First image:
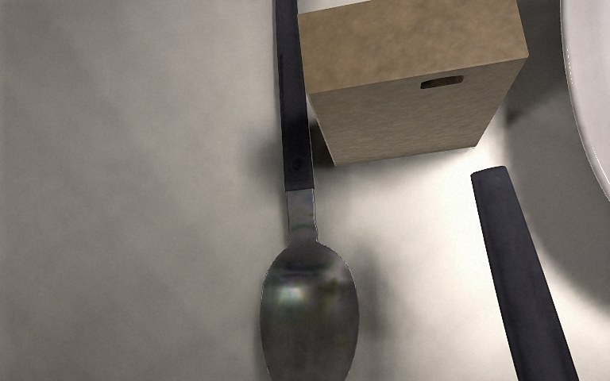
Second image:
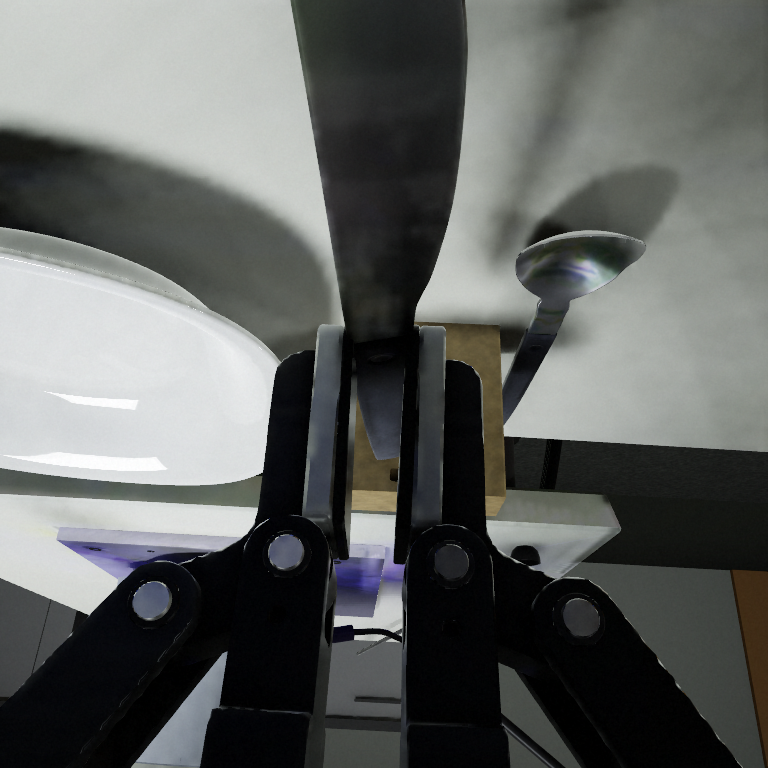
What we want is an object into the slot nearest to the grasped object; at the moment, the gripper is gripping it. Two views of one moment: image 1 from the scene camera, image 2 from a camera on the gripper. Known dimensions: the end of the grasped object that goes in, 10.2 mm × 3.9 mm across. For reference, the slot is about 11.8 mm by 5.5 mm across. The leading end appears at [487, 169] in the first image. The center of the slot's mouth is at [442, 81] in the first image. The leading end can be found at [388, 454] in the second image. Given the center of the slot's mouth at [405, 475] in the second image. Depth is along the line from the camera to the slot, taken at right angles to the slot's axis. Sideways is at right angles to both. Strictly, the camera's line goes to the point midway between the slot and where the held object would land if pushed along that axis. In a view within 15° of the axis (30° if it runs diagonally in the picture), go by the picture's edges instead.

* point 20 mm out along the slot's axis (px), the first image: [454, 149]
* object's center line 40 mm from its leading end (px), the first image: [531, 326]
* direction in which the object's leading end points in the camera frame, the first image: [-0.09, -0.91, 0.41]
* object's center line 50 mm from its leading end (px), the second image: [386, 420]
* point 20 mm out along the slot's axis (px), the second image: [407, 457]
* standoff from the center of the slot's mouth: 27 mm
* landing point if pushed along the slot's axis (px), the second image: [387, 480]
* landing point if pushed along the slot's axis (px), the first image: [468, 74]

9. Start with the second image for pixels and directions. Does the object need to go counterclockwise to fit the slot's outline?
No

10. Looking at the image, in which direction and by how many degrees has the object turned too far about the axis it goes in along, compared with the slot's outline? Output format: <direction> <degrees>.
counterclockwise 12

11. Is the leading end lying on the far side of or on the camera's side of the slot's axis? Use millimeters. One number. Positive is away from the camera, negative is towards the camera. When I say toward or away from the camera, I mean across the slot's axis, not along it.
-2

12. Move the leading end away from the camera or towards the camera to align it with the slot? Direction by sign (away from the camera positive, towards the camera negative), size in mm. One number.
+2

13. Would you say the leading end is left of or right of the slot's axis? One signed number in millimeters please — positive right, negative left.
-7

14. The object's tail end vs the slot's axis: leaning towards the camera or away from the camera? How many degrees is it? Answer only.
towards, 11°

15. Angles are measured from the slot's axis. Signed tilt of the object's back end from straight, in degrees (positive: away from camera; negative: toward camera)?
-11°

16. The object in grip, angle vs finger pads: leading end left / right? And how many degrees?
right, 1°

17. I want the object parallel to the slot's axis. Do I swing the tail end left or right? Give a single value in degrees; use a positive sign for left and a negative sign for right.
-1

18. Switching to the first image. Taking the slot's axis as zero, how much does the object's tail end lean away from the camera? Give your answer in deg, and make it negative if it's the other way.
-10
